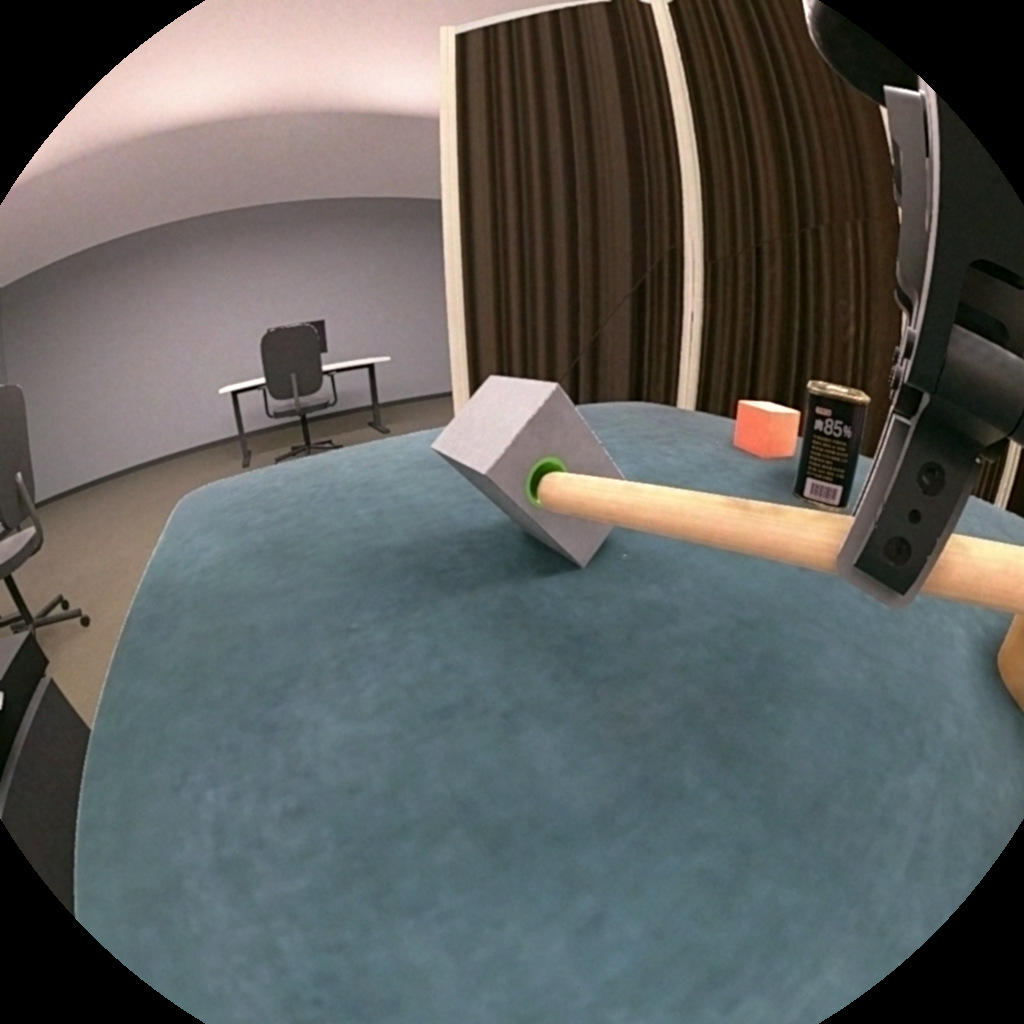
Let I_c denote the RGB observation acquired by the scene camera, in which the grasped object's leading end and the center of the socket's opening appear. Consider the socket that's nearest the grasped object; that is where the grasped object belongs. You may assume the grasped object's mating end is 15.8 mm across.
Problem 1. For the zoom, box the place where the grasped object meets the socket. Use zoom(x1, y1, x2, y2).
zoom(490, 410, 670, 590)
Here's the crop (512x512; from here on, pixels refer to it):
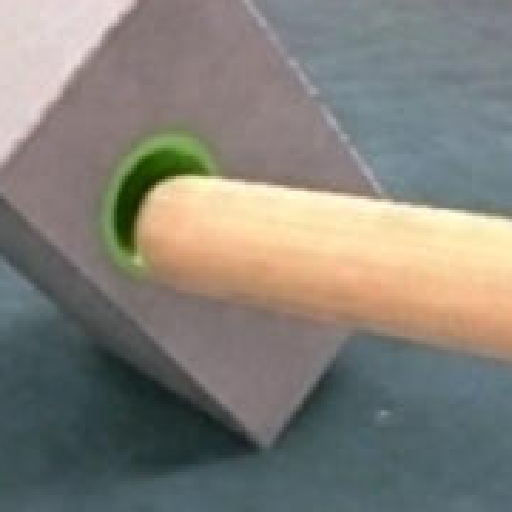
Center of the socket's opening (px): x=164, y=207
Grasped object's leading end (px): x=164, y=229
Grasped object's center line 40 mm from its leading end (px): x=397, y=266
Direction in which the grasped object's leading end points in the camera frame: [-0.62, -0.15, 0.77]
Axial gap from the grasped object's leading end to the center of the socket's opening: 0.0068 m
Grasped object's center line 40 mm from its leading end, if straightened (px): x=372, y=328
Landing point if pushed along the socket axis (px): x=136, y=215
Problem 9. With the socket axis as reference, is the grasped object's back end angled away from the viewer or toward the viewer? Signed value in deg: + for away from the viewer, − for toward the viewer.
1
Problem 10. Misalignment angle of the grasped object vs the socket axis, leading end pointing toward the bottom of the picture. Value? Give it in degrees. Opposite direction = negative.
11
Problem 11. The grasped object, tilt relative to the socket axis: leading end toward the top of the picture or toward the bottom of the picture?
Down
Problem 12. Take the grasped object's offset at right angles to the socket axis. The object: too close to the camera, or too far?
Too close
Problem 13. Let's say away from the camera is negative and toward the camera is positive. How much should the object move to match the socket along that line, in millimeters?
-4.3 mm
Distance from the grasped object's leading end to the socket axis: 0.0051 m
